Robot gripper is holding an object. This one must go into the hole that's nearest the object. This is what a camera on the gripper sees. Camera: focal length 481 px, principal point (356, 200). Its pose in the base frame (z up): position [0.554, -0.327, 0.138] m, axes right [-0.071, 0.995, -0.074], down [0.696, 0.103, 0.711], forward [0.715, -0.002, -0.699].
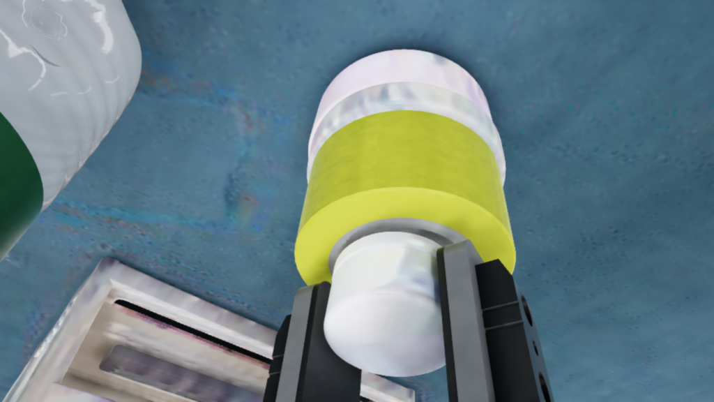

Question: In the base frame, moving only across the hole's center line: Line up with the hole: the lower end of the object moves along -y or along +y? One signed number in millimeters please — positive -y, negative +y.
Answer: -2.2
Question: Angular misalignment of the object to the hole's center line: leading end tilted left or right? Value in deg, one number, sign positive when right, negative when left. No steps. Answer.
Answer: 1
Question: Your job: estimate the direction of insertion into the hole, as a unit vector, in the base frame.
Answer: [0.00, 0.00, -1.00]
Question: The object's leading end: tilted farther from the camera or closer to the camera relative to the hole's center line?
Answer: farther
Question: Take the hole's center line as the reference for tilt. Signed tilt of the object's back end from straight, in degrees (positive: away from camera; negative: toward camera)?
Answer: -6°
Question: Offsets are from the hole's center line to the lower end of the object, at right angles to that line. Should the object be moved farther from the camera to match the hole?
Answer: Yes
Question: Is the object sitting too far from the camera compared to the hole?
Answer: No
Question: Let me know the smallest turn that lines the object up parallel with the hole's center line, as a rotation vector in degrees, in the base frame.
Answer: [-2, 5, 0]
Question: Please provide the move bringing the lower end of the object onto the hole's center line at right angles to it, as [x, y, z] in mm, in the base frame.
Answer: [4.2, 2.2, 0.0]
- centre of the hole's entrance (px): (402, 267)
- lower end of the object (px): (395, 274)
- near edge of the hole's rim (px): (403, 226)
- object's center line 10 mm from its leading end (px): (394, 307)
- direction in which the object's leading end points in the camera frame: [0.10, -0.64, 0.76]
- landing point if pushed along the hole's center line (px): (396, 256)
